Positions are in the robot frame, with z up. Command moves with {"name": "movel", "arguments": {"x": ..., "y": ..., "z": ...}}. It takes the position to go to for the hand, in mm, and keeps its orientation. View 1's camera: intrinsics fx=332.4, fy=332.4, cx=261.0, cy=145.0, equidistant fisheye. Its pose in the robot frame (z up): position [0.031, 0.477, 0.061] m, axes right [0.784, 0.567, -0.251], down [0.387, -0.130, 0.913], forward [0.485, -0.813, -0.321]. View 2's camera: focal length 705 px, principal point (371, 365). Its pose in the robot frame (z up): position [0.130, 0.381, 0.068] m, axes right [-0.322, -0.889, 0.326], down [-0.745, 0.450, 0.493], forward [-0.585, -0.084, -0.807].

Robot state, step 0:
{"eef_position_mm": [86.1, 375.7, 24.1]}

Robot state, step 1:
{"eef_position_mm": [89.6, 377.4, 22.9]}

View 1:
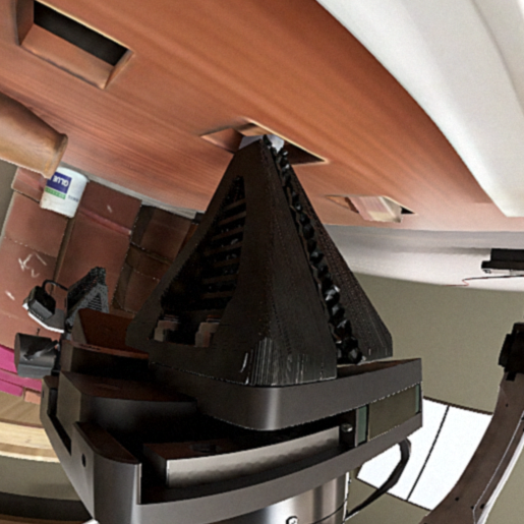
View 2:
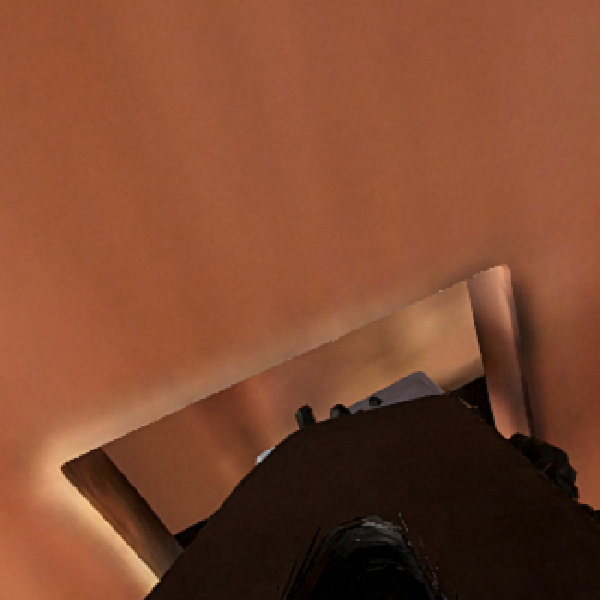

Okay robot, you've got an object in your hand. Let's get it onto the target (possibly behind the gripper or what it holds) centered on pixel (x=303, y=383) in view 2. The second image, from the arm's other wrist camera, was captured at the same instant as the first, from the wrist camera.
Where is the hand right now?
[89.6, 377.4, 22.9]

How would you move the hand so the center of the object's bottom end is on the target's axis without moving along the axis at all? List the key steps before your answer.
Now at [89.6, 377.4, 22.9]
Move by [4.2, 2.3, 0.0]
x: 89.6 + 4.2 = 93.8
y: 377.4 + 2.3 = 379.7
z: 22.9 + 0.0 = 22.9
Answer: {"name": "movel", "arguments": {"x": 93.8, "y": 379.7, "z": 22.9}}
